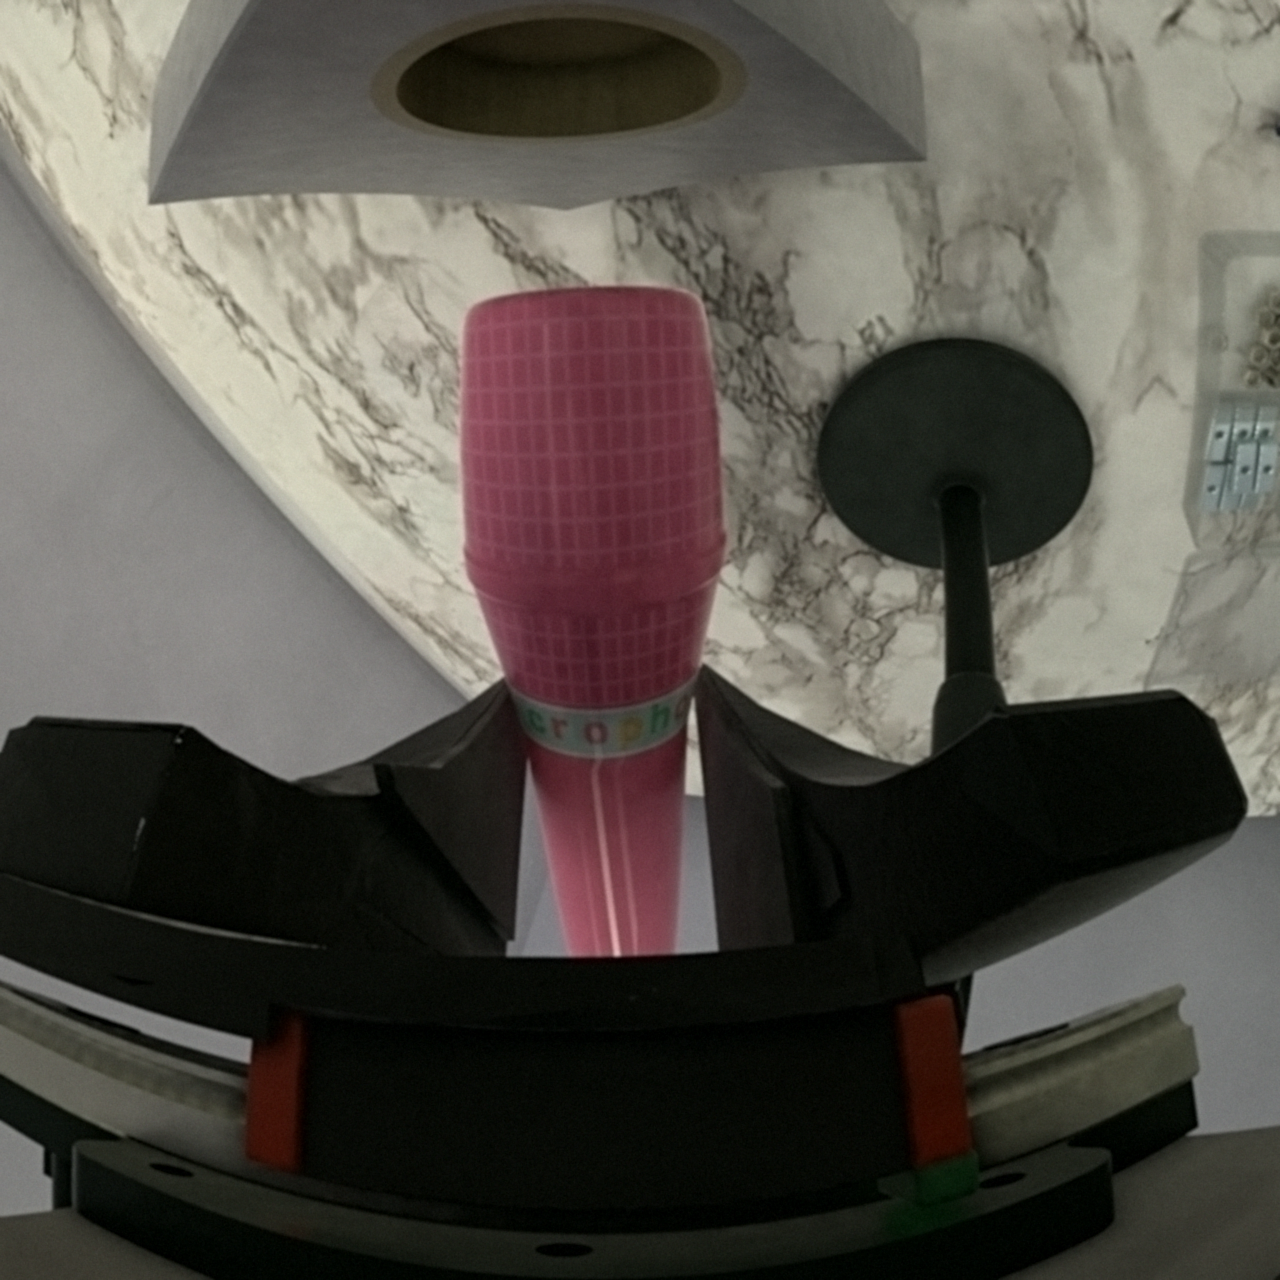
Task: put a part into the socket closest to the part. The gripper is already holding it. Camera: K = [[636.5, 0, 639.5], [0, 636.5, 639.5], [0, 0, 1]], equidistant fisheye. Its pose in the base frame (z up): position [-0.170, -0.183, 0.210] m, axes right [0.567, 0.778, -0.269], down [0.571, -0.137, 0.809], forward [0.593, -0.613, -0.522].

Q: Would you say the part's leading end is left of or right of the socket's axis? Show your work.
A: Leading end at (583, 293), socket at (559, 89)
Gap along the axis ≈ 28.6 mm
Pushed straight in, it lands at (580, 136)
Its miss has a component of 21.3 px right
Scale that way ≈ 6.7 px/mm
Offset = 21.3 / 6.7 = 3.2 mm
So: Right
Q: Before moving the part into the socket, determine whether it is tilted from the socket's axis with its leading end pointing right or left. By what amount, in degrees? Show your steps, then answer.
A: Leading end at (583, 293)
50 mm back along its center line: (596, 570)
If it were straight, that would be at (592, 572)
The difference has a component of 4.2 px right
At about 5.41 px/mm, that's 4.2 / 5.41 = 0.8 mm
Its back end leans asin(0.8 / 50) = 1° that way, so its leading end points left
So: 1 deg left
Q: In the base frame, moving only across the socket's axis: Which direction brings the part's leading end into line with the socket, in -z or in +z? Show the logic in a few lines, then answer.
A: Move right ≈ -3.2 mm, along [0.58, 0.73, -0.36]
Move away from the camera ≈ -21.6 mm, along [0.23, -0.57, -0.79]
z: -3.2 × -0.36 + -21.6 × -0.79 = 18.2 mm
So: +z
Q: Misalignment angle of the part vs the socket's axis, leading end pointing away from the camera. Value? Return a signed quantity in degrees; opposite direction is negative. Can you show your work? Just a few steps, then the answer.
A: If it were straight, the part would be seen about 85° from end-on
It's seen about 86° from end-on
Its back end leans 86 - 85 = 1° away from the camera, so its leading end points toward the camera
So: -1
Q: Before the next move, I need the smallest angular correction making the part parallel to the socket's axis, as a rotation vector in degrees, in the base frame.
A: [-1, -2, 0]
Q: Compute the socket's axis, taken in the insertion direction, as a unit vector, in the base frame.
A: [-0.78, 0.38, -0.49]
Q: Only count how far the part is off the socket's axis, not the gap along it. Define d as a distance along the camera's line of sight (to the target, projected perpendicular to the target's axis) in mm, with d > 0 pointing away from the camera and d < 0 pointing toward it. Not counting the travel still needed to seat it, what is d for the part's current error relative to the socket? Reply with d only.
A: 21.6
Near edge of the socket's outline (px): (555, 17)
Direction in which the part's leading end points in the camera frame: [-0.03, -0.89, -0.46]
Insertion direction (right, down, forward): [-0.01, -0.90, -0.44]
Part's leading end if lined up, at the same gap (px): (561, 279)
